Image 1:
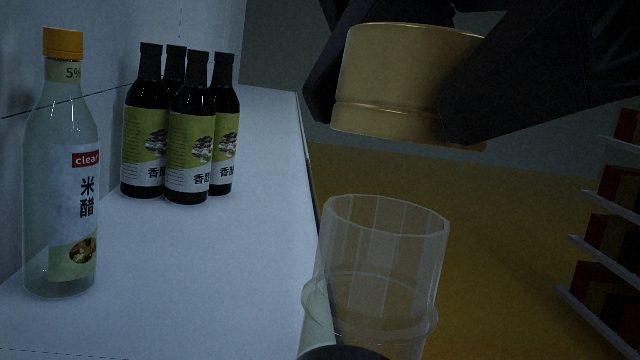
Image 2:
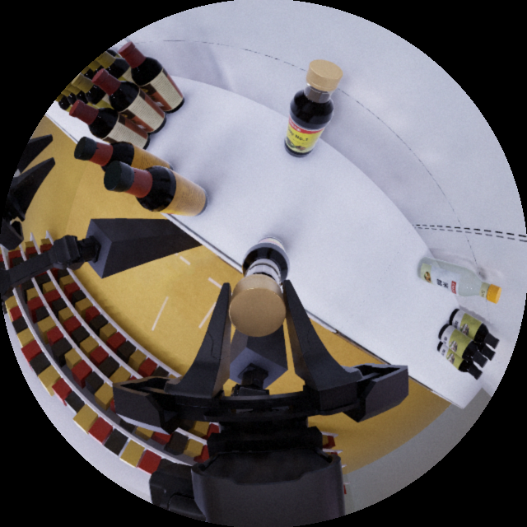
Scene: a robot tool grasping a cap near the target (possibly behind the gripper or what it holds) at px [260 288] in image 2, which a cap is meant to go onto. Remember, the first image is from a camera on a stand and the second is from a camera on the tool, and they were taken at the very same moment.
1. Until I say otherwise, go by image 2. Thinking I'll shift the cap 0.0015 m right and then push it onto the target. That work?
Not yet. Swing the cap's tail end 6° left and 4° towards the camera, pivoting on its leading end. Then make that move, and push it straight on.

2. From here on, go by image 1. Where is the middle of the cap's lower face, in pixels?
(406, 140)

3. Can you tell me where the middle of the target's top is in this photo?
(386, 213)

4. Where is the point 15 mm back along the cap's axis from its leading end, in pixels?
(416, 77)

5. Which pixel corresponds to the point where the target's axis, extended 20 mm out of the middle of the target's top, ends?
(401, 135)

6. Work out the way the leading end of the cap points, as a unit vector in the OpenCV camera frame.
[-0.15, 0.98, 0.12]

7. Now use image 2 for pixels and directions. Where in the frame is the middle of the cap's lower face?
(257, 297)

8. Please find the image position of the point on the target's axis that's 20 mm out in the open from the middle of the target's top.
(259, 297)

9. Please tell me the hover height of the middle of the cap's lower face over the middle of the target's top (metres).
0.0193

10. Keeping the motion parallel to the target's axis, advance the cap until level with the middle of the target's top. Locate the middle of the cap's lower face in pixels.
(259, 288)

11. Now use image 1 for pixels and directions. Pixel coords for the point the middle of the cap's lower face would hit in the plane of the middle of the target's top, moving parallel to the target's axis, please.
(391, 215)
